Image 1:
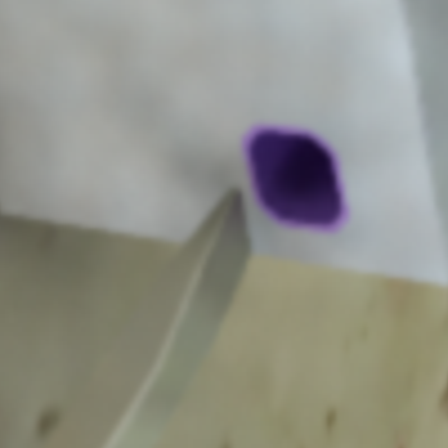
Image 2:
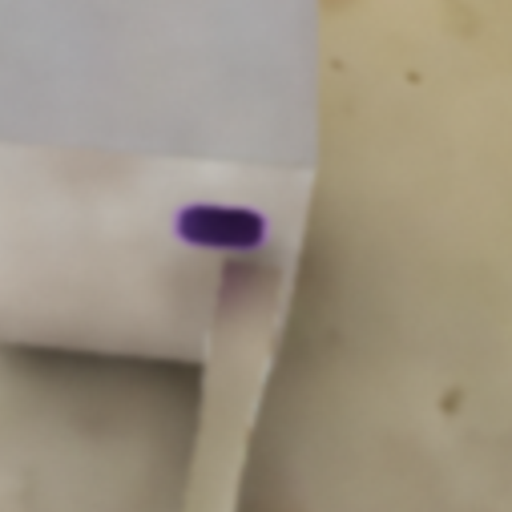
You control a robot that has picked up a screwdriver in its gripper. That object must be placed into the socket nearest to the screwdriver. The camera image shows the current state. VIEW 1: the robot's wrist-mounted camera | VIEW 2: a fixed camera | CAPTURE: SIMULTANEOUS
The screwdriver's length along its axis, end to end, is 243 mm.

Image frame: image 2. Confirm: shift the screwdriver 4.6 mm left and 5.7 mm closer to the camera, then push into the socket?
Not yet. Tilt the screwdriver's rear end 5 degrees right and 2 degrees farther from the camera, pivoting on its leading end. Then make that move, and slide it straight in.
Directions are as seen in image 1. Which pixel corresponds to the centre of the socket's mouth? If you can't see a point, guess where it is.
x=295, y=178
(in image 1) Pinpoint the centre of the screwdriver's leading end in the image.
x=242, y=220
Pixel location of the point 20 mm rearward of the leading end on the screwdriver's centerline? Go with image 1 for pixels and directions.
x=157, y=355
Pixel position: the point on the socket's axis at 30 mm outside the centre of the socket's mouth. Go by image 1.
x=160, y=409
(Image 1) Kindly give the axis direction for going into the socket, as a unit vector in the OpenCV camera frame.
[0.49, -0.57, 0.65]
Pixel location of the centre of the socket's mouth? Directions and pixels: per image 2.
x=221, y=227
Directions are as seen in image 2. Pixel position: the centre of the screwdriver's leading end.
x=253, y=265
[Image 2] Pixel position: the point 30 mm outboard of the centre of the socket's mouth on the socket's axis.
x=200, y=439
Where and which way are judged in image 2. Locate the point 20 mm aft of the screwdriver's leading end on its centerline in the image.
x=230, y=396
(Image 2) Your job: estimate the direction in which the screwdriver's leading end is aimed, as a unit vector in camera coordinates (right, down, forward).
[0.24, -0.69, 0.68]
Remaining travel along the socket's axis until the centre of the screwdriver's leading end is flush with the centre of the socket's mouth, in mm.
1.6 mm
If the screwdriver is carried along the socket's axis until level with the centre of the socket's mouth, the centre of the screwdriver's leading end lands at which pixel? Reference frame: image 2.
x=254, y=255
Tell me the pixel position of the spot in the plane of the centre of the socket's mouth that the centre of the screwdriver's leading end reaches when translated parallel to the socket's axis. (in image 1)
x=248, y=209
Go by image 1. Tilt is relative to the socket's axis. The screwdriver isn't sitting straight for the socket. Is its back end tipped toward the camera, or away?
Toward
